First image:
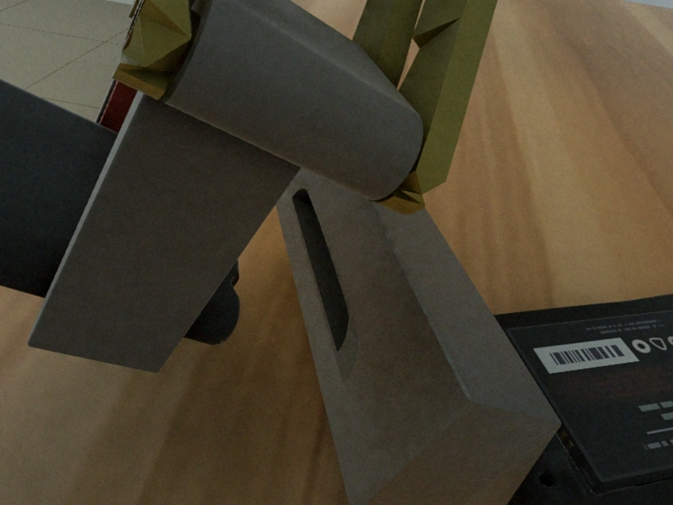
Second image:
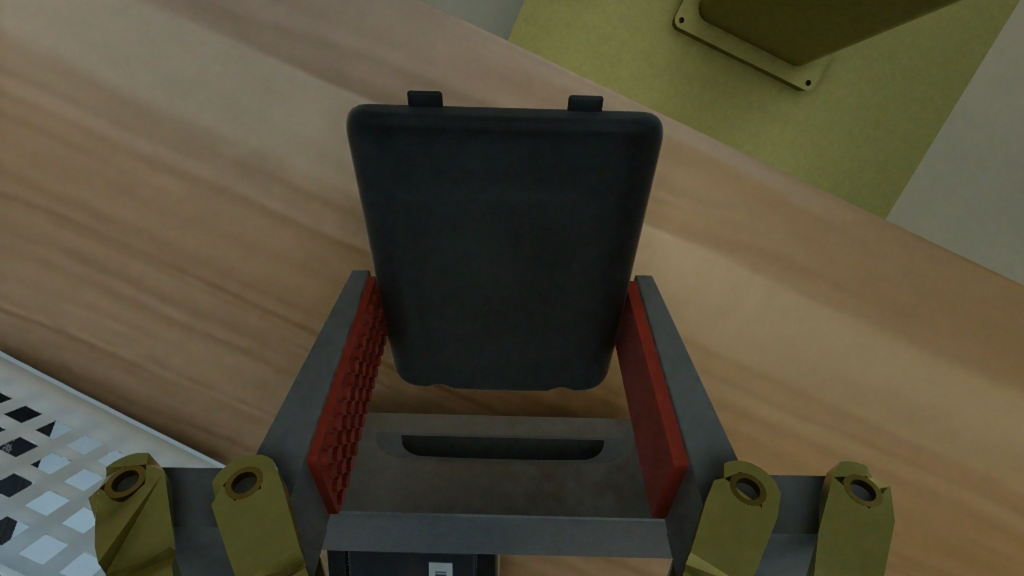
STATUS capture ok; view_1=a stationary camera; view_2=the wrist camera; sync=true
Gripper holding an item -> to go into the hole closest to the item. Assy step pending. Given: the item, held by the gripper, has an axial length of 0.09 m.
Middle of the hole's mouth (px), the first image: [317, 251]
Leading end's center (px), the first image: [233, 249]
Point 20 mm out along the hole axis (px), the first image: [253, 227]
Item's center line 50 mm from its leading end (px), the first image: [26, 168]
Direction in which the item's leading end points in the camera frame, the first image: [0.79, 0.35, 0.51]
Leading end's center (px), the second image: [501, 385]
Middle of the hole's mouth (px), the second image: [502, 448]
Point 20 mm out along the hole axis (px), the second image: [503, 409]
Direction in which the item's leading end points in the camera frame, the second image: [-0.02, 0.74, 0.67]
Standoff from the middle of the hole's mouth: 21.7 mm
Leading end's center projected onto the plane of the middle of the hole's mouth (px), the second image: [500, 427]
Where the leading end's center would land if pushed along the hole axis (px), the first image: [304, 273]

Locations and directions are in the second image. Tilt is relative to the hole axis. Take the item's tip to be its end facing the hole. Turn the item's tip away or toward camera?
toward

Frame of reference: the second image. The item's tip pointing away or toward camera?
away

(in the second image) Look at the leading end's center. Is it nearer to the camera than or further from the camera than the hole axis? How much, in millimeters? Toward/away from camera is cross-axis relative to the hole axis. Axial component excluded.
Further, 7.9 mm

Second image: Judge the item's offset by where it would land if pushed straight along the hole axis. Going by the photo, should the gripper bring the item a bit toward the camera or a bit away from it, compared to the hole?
A bit toward the camera, 7.9 mm.

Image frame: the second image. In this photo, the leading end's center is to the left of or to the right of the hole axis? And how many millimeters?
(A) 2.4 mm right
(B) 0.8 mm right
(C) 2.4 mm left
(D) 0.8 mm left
D
